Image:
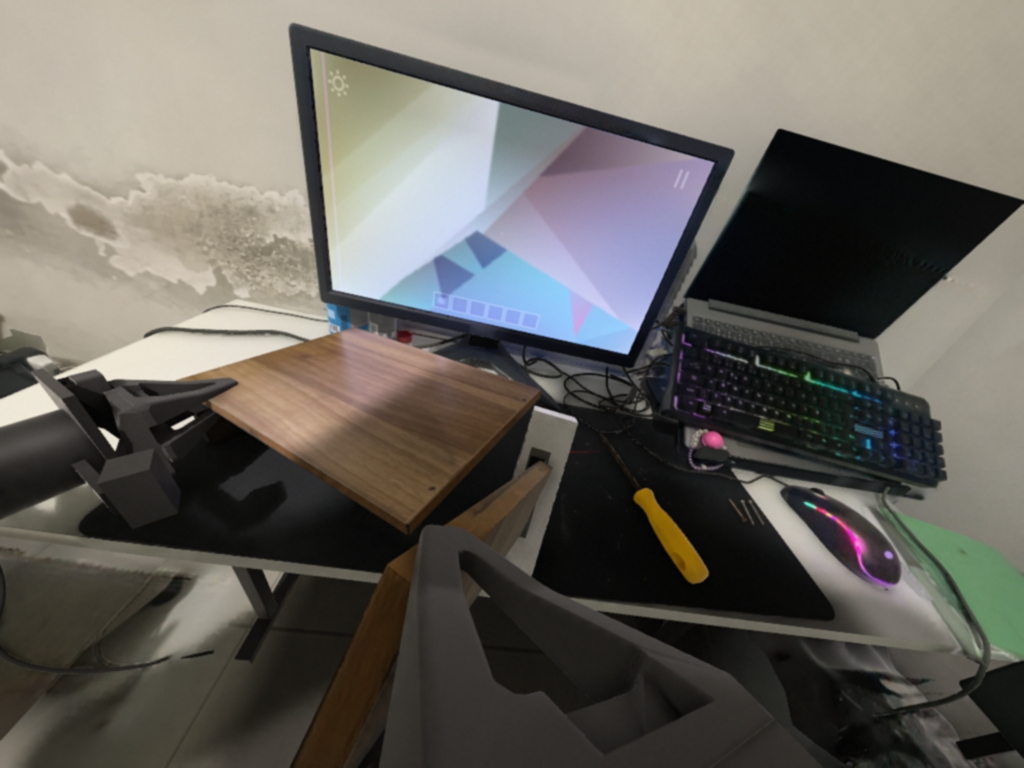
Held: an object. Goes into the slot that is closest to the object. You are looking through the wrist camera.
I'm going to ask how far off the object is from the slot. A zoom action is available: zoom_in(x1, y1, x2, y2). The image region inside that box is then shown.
zoom_in(160, 218, 710, 768)
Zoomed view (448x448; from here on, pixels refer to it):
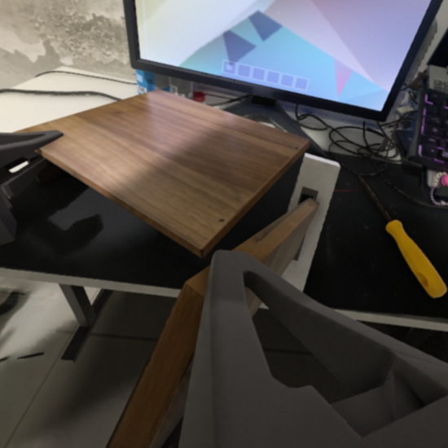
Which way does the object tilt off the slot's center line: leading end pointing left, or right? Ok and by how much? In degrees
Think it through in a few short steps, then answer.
Leading end at [301, 227]
50 mm back along its center line: [289, 241]
If it were straight, that would be at [299, 251]
The difference has a component of 10.9 px left
At about 1.15 px/mm, that's 10.9 / 1.15 = 9.5 mm
Its back end leans asin(9.5 / 50) = 11° that way, so its leading end points right
=> 11° right
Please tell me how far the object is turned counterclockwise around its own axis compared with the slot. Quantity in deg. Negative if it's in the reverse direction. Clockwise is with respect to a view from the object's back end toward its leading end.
-9
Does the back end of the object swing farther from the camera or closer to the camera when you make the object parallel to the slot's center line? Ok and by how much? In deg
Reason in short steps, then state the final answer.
Leading end at [301, 227]
50 mm back along its center line: [289, 241]
If it were straight, that would be at [299, 251]
The difference has a component of 8.2 px closer to the camera
At about 1.1 px/mm, that's 8.2 / 1.1 = 7.5 mm
Its back end leans asin(7.5 / 50) = 9° that way, so its leading end points farther from the camera
=> 9° farther
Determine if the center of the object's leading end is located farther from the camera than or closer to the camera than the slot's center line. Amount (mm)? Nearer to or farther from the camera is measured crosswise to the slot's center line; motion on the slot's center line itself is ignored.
1.4 mm farther
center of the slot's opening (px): [300, 224]
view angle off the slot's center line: 23°
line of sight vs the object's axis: 18°
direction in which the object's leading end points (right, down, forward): [0.27, 0.10, 0.96]
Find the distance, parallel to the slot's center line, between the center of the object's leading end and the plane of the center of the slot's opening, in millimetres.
Hard to tell at this size: probably 0 to 18 mm. A closer look would help.
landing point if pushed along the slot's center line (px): [301, 225]
